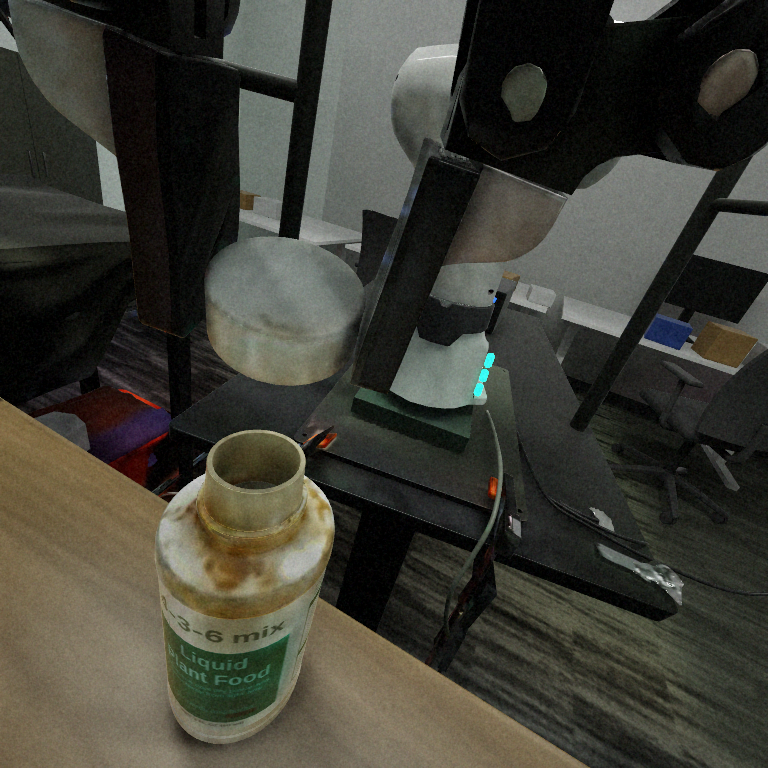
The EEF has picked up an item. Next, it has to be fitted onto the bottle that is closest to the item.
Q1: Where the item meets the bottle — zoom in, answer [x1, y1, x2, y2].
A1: [70, 220, 460, 610]
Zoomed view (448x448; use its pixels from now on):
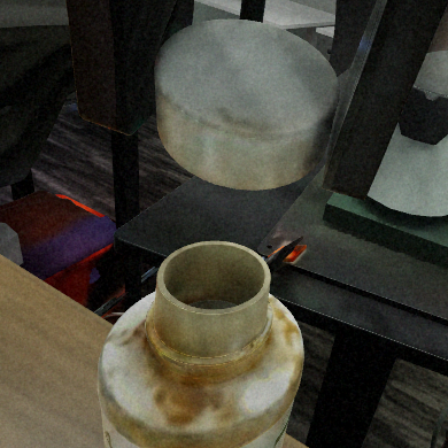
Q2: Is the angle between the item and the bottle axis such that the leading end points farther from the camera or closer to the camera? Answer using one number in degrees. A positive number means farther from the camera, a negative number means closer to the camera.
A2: +22
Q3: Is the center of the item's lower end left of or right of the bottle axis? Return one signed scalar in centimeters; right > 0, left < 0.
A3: +0.3
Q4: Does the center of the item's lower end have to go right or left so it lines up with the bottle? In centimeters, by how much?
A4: 0.3 cm left
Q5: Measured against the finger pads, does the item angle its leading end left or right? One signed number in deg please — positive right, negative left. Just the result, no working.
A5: -1
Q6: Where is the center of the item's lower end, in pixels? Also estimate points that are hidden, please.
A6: [247, 125]
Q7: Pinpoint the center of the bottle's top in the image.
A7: [216, 273]
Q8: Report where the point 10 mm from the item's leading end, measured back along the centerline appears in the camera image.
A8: [252, 77]
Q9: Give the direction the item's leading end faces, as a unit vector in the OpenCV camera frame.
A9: [-0.28, 0.60, 0.75]
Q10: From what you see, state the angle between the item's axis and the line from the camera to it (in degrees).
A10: 45
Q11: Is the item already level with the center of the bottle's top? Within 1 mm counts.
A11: no
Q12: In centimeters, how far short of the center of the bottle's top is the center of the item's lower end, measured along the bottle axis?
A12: 3.2 cm
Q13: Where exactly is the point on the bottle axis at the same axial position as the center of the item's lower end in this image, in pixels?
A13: [229, 123]
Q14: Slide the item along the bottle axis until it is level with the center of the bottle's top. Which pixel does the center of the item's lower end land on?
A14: [231, 273]
